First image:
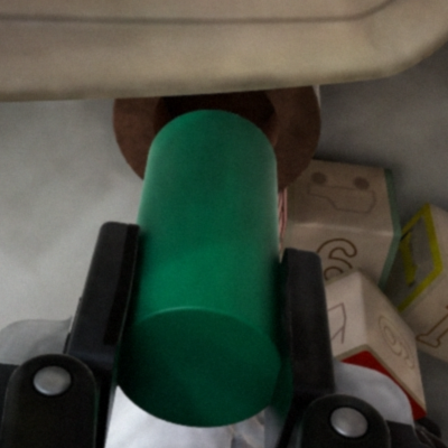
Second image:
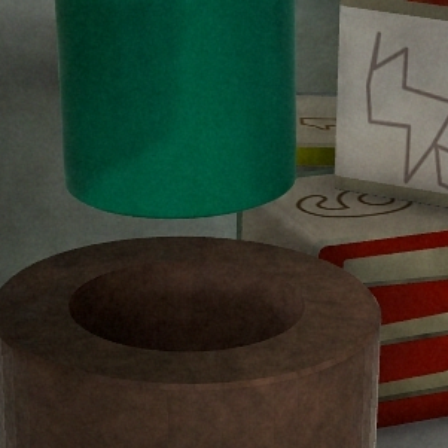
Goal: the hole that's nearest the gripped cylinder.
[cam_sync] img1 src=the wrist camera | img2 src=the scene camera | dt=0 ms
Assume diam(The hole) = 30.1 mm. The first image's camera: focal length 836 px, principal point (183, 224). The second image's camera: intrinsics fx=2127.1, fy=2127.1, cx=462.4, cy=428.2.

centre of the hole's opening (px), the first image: (215, 128)
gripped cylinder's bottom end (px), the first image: (211, 165)
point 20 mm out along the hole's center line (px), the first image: (209, 177)
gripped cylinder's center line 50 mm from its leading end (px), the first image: (199, 325)
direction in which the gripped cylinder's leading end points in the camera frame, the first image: [0.07, -0.61, 0.79]
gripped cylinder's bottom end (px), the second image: (181, 180)
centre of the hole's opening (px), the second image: (187, 304)
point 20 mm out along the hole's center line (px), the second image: (187, 153)
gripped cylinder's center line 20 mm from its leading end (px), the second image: (175, 21)
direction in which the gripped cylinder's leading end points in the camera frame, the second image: [-0.02, 0.90, 0.43]
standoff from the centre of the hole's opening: 16.5 mm
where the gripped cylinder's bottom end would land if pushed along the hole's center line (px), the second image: (181, 304)
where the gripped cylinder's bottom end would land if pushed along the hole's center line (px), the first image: (216, 125)

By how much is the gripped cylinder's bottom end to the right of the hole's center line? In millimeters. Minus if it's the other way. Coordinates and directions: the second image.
-0.8

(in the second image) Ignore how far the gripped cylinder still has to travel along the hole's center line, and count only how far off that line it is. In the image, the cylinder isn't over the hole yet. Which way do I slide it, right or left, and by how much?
Right, 0.8 mm

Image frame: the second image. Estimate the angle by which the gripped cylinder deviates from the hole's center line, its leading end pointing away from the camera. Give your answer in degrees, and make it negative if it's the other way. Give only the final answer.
0

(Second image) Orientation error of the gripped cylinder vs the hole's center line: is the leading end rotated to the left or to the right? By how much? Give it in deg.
right, 2°

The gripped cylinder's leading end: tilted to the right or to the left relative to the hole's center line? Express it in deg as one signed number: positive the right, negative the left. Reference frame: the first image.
-1

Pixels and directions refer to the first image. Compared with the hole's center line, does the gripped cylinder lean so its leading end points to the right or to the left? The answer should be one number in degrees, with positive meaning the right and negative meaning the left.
-1
